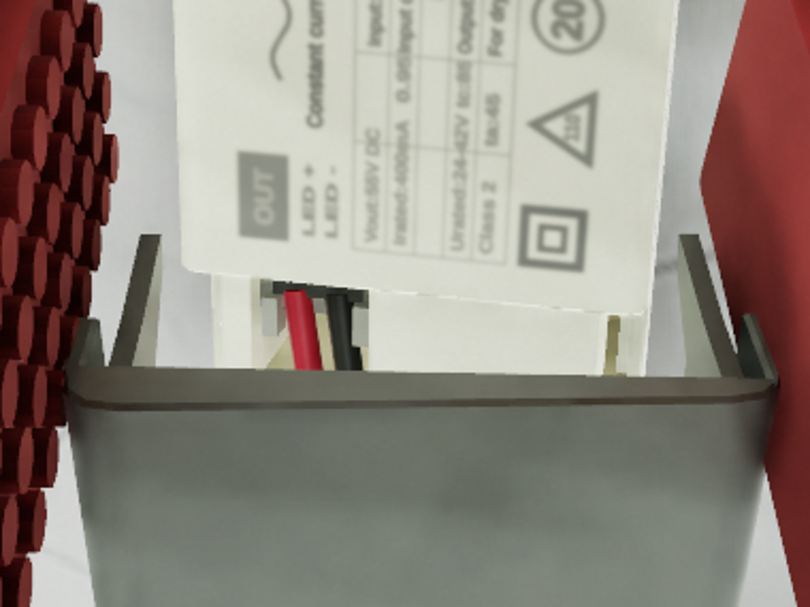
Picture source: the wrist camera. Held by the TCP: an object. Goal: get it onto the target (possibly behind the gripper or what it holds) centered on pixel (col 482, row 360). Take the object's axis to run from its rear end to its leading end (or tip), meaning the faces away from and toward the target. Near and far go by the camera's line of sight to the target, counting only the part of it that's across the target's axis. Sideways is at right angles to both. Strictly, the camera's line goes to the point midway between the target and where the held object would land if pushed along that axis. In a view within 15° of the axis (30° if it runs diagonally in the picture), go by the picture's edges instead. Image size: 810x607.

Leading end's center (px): (422, 369)
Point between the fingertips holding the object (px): (427, 60)
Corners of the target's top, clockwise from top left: (368, 281), (602, 302), (594, 438), (367, 415)
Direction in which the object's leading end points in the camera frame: [-0.08, -0.53, 0.85]
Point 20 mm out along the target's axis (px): (437, 479)
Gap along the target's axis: 23.1 mm
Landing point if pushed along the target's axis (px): (477, 248)
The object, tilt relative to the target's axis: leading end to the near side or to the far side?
Near side
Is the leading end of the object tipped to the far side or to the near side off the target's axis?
Near side
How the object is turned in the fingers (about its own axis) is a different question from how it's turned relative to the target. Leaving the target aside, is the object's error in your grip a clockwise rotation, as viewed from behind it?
No
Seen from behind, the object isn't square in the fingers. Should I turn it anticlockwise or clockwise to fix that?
clockwise
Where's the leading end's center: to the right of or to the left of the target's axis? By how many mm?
Left, 4.0 mm
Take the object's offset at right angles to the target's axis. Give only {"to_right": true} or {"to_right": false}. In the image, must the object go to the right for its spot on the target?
{"to_right": true}
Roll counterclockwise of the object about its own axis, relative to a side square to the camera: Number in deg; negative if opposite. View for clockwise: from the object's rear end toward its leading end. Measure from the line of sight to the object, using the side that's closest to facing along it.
-3
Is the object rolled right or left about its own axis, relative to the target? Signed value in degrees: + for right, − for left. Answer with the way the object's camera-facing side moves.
1
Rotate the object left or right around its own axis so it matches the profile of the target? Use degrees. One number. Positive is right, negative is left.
-1
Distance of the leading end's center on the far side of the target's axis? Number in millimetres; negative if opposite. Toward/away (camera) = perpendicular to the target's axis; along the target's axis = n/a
-9.5
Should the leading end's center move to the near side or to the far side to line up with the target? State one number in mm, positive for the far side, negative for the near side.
9.5
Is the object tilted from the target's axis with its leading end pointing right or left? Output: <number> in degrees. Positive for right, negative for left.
-16
